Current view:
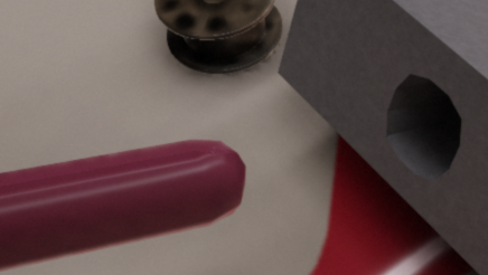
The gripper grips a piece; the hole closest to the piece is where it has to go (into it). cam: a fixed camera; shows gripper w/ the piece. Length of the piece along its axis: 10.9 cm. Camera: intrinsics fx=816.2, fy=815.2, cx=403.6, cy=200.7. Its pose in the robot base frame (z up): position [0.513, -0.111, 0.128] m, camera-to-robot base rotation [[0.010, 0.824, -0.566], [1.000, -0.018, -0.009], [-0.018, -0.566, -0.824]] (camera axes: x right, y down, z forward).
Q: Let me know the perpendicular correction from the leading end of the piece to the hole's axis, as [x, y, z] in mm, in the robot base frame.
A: [-0.4, -0.3, 0.0]
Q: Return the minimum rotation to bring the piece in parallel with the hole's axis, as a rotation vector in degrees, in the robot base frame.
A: [-13, -2, 13]
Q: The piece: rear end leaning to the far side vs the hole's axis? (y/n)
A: Yes
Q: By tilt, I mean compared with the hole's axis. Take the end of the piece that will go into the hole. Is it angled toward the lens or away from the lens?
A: Toward the lens
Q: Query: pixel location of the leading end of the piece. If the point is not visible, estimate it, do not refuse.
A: (245, 173)
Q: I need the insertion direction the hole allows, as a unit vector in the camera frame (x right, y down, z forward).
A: [0.71, -0.23, 0.67]
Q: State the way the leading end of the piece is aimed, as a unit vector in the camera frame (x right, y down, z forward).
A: [0.90, -0.21, 0.39]
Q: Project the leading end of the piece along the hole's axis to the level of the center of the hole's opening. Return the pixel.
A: (424, 130)
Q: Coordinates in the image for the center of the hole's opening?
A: (422, 128)
